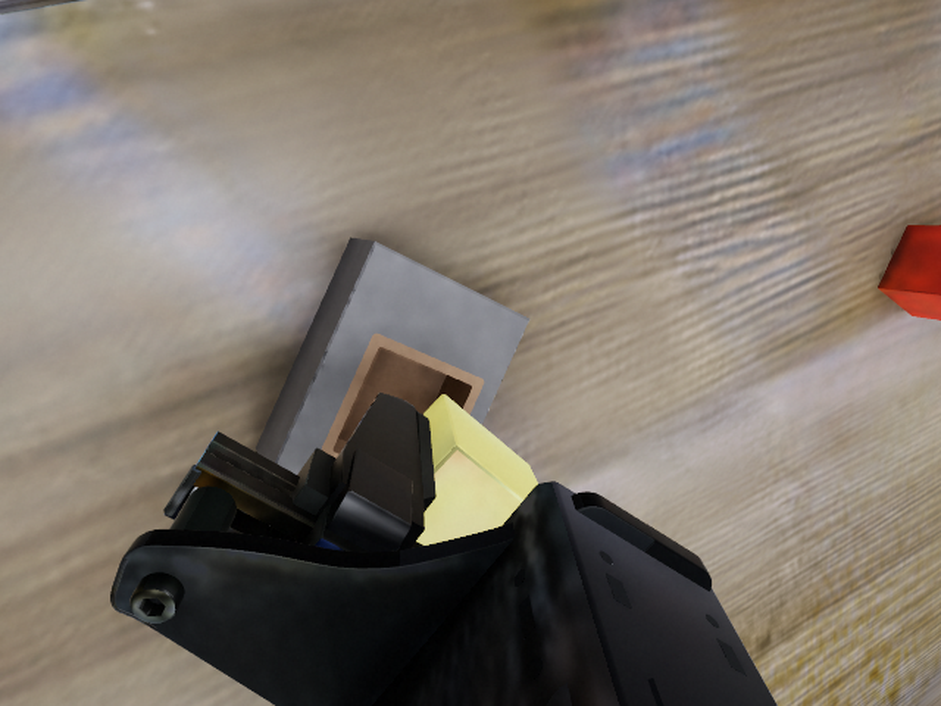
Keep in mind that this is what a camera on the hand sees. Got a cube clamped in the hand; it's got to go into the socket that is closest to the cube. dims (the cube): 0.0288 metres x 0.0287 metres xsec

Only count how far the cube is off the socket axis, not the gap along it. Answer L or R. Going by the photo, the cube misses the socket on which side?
R
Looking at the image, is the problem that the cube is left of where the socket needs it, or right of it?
It's right of it.
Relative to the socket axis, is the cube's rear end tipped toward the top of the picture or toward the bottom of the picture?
Down
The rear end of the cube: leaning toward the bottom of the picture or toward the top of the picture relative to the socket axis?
Down
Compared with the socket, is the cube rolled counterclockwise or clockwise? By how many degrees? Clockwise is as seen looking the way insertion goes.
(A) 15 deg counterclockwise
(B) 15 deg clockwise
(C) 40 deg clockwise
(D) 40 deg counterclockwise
B
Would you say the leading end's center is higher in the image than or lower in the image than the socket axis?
Lower
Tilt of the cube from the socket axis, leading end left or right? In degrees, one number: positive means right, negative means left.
17
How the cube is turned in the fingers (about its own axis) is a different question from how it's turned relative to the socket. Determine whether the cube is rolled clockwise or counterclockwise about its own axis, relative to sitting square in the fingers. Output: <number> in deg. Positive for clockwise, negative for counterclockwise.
8
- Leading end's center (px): (446, 472)
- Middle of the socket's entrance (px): (405, 417)
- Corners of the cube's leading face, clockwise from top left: (442, 391), (531, 465), (450, 548), (360, 480)
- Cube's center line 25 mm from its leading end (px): (457, 525)
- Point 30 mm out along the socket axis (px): (447, 452)
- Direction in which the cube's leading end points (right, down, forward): [-0.12, -0.26, 0.96]
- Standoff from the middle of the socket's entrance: 27.4 mm
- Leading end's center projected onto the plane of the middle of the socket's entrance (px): (408, 438)
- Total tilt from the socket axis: 18 deg
